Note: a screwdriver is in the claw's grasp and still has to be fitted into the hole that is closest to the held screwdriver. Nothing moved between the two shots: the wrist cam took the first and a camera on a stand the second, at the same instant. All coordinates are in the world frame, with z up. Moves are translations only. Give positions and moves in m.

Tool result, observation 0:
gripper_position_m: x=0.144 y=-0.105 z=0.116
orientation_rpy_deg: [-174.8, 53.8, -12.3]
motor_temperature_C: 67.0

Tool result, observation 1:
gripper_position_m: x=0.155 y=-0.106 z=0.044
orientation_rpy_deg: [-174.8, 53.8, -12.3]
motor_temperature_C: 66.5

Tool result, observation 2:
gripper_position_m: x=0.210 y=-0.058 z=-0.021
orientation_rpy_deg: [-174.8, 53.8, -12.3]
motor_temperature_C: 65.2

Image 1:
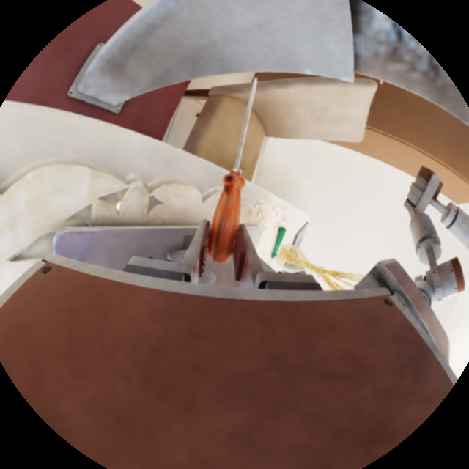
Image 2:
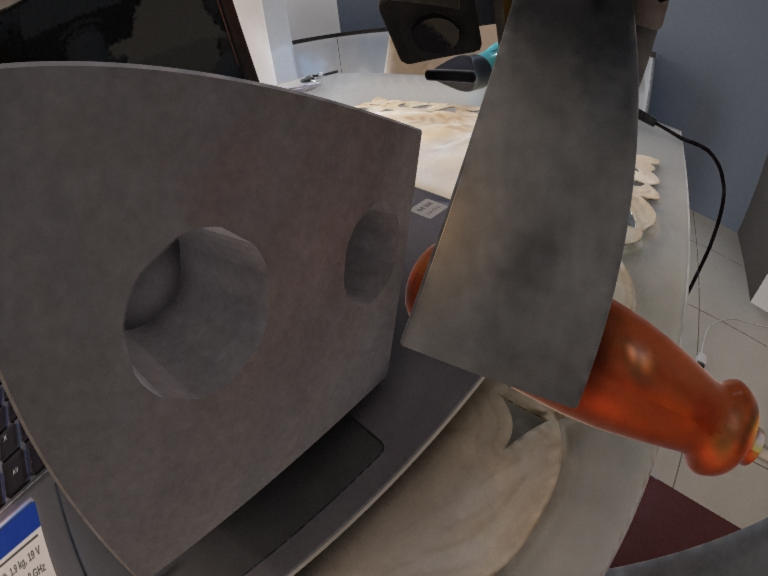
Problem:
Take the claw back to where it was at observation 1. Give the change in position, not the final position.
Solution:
x=-0.055 y=-0.048 z=0.065
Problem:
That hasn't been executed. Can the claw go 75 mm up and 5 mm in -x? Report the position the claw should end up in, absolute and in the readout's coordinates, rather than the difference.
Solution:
x=0.205 y=-0.058 z=0.054
